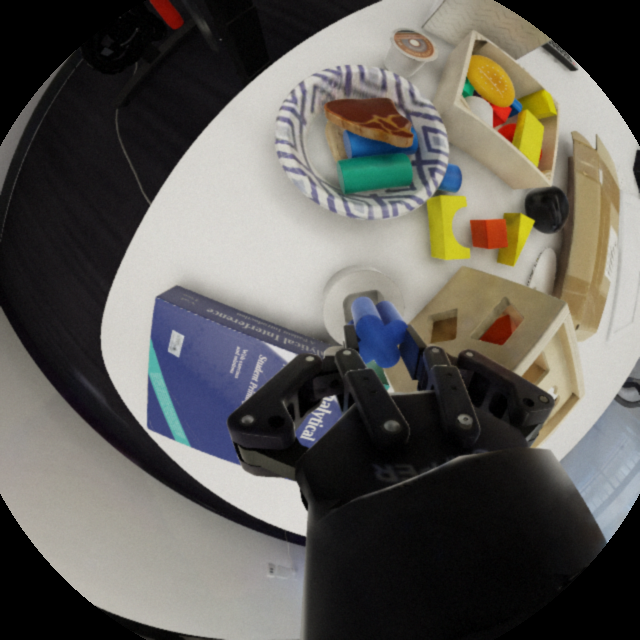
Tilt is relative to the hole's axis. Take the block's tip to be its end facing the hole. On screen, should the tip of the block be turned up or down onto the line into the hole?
down
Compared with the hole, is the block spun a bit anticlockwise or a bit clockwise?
clockwise
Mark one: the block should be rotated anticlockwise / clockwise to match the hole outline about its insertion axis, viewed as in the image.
anticlockwise
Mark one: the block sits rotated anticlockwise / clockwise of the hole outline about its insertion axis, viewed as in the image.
clockwise
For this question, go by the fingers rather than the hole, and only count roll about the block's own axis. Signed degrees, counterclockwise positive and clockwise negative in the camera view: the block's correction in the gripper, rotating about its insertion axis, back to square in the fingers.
11°
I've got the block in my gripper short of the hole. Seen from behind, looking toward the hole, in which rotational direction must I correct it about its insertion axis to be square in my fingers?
Counter-clockwise
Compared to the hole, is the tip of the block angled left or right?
Right.
